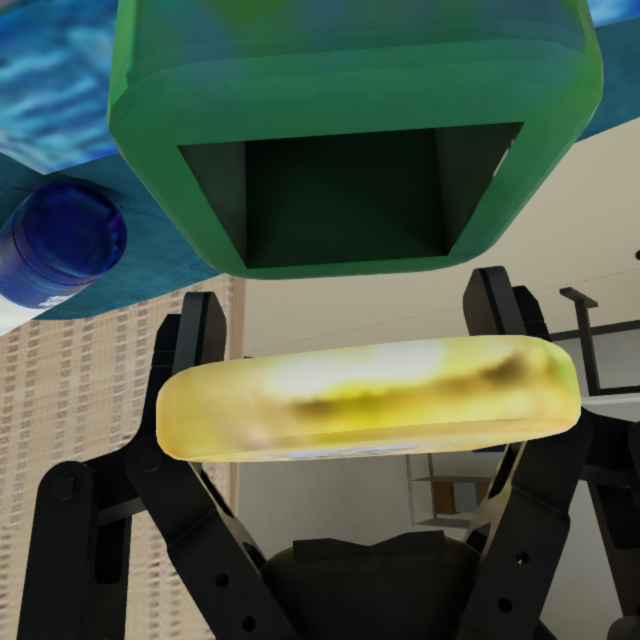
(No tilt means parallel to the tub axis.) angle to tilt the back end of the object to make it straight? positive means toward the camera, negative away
-3.6°

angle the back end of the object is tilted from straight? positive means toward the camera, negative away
+3.6°

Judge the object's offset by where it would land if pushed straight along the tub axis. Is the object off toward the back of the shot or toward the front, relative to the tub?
Toward the back

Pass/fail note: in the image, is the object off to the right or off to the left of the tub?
Off to the left

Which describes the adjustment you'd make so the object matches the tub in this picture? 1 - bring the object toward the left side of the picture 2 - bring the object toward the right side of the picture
2

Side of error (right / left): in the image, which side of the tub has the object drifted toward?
Left
